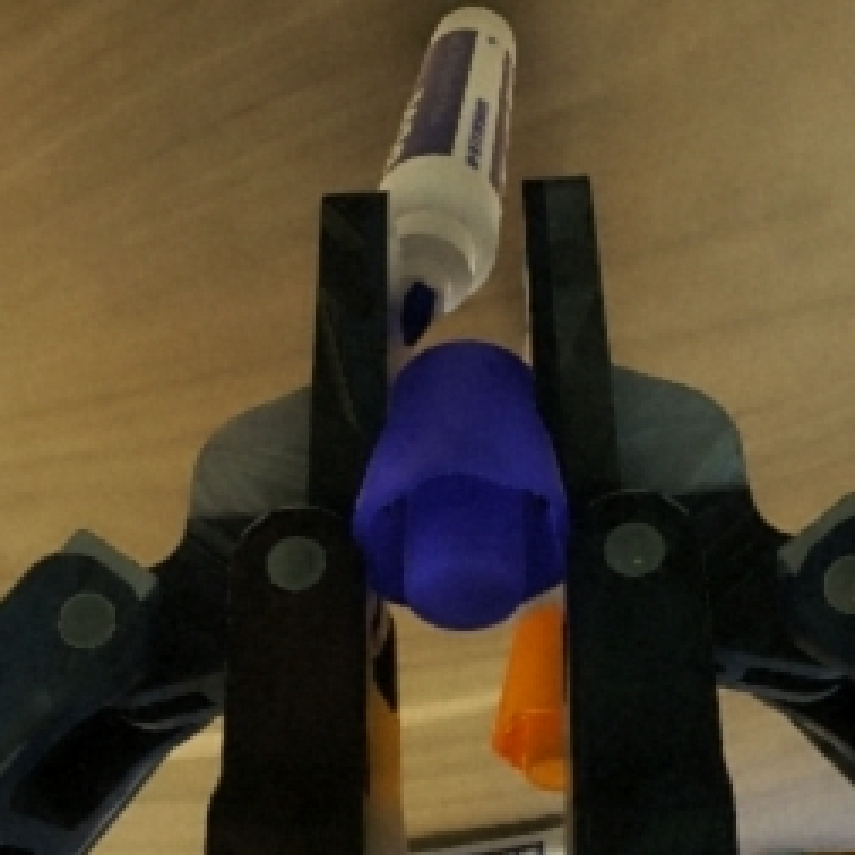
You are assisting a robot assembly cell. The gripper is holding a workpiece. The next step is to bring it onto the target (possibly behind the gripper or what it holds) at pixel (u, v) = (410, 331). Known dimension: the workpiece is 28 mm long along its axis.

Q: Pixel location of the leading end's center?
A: (466, 401)
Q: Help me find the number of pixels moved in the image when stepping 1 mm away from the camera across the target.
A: 7.4
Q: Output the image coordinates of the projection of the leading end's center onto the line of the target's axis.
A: (397, 386)
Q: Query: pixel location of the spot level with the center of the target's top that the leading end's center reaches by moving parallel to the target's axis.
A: (473, 345)
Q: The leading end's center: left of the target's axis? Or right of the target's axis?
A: Right
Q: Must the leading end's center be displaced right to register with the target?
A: No
